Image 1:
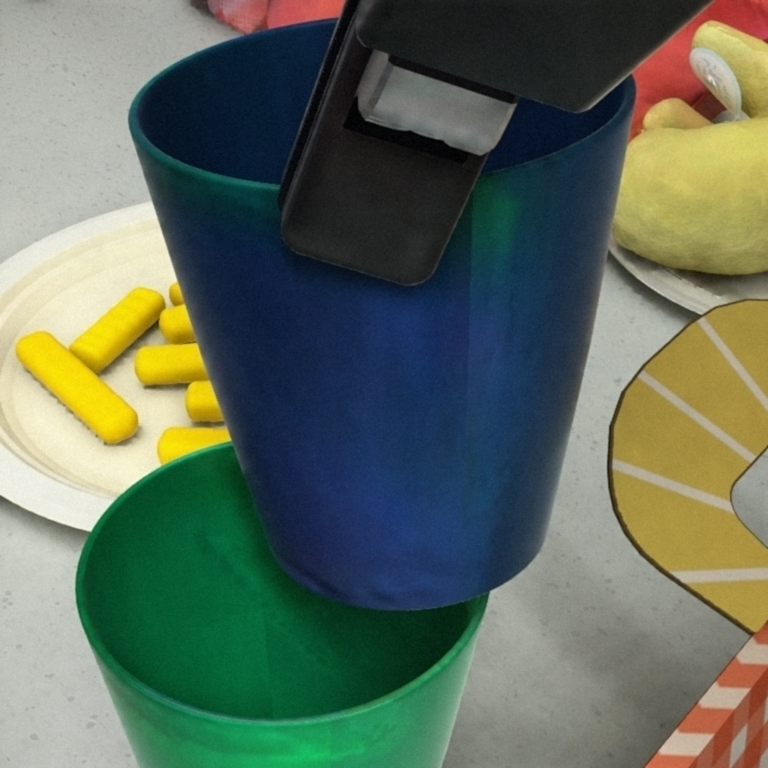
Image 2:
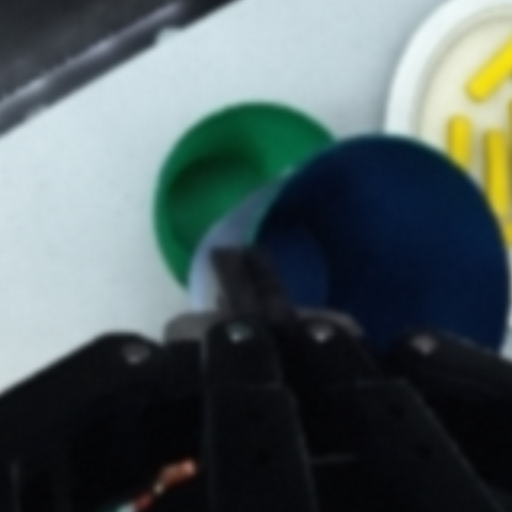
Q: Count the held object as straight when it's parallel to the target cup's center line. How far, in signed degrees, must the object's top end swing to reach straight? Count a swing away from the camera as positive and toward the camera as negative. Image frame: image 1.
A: -7°

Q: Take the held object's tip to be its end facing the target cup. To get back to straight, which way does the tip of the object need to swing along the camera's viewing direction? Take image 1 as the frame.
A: Away from the camera

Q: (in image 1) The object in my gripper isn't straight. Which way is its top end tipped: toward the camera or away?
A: Away from the camera.

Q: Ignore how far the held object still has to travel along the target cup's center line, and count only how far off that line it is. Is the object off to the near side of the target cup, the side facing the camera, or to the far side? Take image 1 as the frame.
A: near

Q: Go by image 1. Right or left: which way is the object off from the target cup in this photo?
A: It's off to the right.

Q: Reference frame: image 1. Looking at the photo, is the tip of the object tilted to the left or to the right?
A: To the right.

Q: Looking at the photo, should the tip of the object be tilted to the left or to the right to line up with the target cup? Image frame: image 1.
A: To the left.
